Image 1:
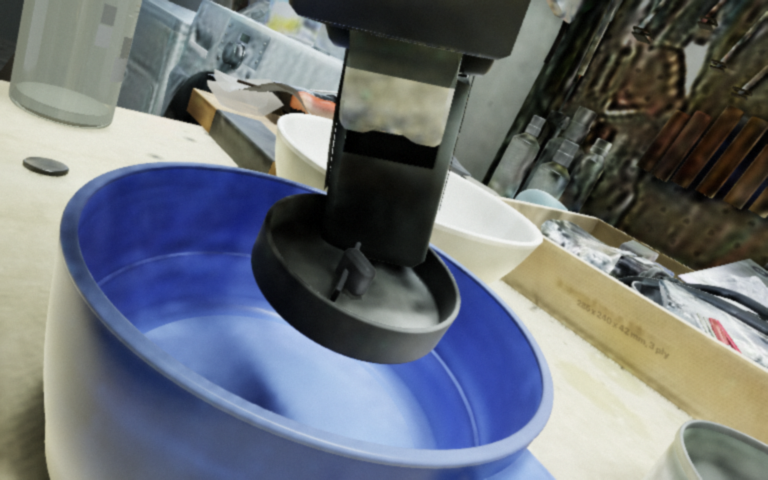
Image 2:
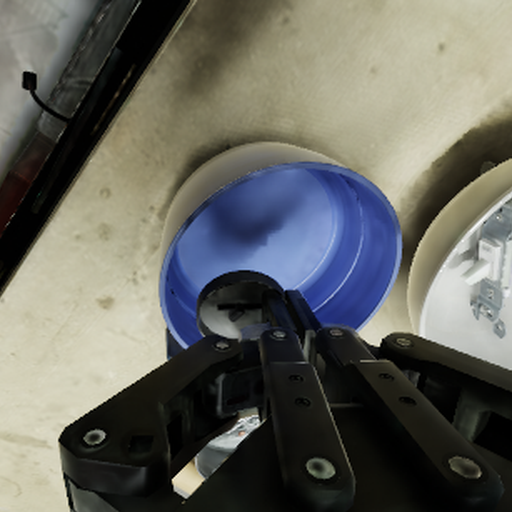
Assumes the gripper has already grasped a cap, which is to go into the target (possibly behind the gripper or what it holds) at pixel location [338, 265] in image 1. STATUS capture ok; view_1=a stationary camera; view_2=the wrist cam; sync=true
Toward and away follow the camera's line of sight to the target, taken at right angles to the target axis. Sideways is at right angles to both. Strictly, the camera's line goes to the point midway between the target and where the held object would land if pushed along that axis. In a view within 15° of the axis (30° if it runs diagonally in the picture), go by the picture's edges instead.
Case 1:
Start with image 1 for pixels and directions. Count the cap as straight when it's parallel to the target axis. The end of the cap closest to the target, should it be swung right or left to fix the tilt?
It should be swung right.
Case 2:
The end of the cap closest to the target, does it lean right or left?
It leans left.
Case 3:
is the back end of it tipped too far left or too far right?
right
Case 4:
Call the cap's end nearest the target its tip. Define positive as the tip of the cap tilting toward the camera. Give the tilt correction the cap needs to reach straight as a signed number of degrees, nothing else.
8
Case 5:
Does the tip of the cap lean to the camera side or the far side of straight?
It leans to the far side, by 8°.
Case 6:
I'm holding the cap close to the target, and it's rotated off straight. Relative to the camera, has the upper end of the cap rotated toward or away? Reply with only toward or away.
toward
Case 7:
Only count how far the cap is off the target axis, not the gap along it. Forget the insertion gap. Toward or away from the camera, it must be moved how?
Away from the camera
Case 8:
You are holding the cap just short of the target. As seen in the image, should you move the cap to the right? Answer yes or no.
No
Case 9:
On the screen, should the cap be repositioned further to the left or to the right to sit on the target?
It should be repositioned further to the left.
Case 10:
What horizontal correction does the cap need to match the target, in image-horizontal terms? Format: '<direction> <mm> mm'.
left 3.9 mm
